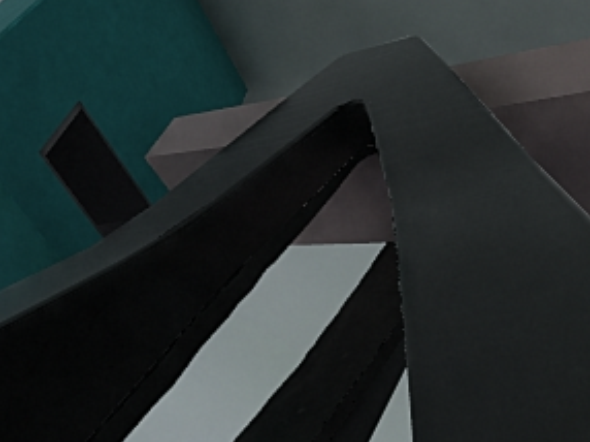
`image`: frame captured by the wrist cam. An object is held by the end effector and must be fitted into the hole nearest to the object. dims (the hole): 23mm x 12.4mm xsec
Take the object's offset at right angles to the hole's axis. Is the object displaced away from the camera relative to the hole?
Yes
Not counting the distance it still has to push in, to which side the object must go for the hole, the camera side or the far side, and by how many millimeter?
To the camera side, 7.0 mm.
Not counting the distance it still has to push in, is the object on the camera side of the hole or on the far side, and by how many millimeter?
On the far side, 7.0 mm.
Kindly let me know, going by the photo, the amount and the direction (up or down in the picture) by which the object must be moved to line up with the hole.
Up, 2.6 mm
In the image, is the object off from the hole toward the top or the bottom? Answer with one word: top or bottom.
bottom
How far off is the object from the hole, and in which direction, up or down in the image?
2.6 mm down
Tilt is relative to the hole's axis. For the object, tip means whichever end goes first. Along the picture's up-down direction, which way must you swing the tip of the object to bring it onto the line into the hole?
Downward
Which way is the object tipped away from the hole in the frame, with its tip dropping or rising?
rising
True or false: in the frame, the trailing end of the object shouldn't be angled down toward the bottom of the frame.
True
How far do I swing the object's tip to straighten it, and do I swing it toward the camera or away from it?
13°, toward the camera
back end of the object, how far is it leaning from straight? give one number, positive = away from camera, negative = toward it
-13°
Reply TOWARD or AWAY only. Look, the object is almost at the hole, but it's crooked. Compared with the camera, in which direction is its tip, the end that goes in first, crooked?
AWAY
